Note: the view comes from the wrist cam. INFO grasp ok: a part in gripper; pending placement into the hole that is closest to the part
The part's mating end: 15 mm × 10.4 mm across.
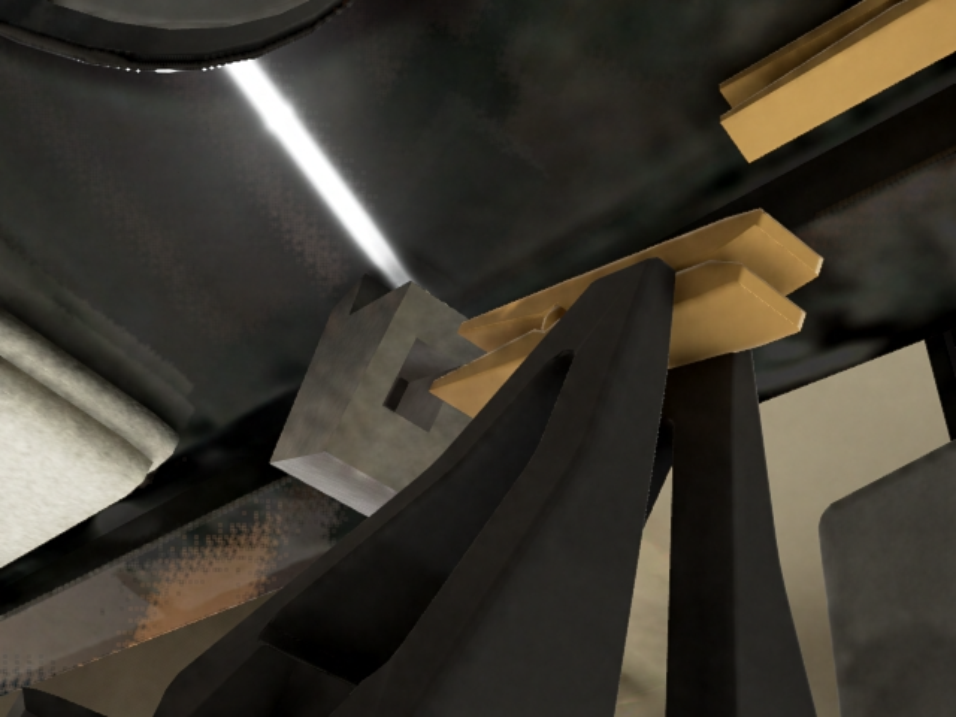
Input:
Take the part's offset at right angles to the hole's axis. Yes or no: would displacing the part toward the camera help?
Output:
Yes

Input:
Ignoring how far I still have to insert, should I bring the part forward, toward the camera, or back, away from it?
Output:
I should bring it forward.
